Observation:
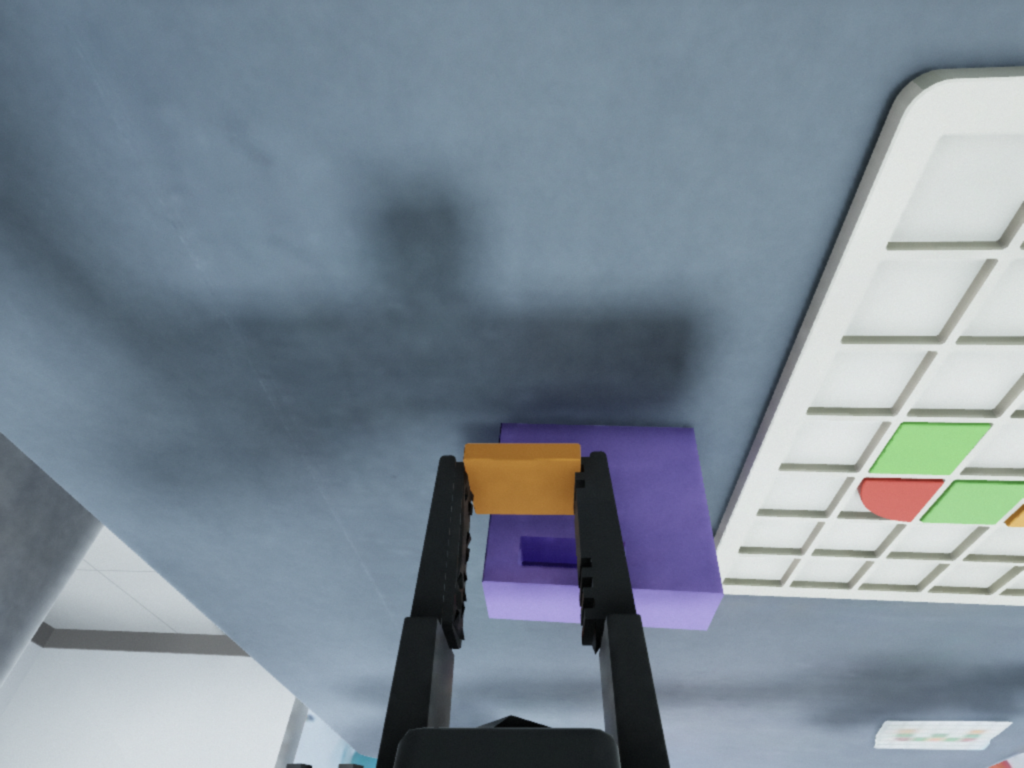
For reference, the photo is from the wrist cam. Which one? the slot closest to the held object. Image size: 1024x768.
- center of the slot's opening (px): (571, 552)
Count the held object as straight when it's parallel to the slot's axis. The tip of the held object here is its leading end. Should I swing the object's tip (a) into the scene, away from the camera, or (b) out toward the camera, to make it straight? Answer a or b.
b
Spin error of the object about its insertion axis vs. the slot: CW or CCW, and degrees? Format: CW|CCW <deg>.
CCW 2
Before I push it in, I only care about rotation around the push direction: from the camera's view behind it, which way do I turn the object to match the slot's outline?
Clockwise
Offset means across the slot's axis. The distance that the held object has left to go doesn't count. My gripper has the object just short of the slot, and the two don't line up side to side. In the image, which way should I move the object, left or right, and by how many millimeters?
Right, 12.3 mm
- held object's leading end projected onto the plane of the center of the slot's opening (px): (529, 556)
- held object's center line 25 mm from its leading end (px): (522, 454)
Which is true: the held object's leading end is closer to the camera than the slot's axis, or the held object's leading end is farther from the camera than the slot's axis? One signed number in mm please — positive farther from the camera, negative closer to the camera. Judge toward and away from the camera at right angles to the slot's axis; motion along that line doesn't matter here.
-1.2
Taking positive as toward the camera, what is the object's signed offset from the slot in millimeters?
+1.2 mm
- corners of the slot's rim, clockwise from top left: (519, 536), (625, 540), (627, 570), (517, 565)
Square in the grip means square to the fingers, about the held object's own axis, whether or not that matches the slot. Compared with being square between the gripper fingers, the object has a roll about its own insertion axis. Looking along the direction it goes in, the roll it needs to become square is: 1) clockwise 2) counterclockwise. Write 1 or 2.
2
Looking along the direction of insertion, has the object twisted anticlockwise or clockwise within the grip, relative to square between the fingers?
clockwise
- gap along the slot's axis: 26.2 mm
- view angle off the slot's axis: 28°
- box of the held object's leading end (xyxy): [475, 499, 577, 515]
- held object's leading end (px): (526, 507)
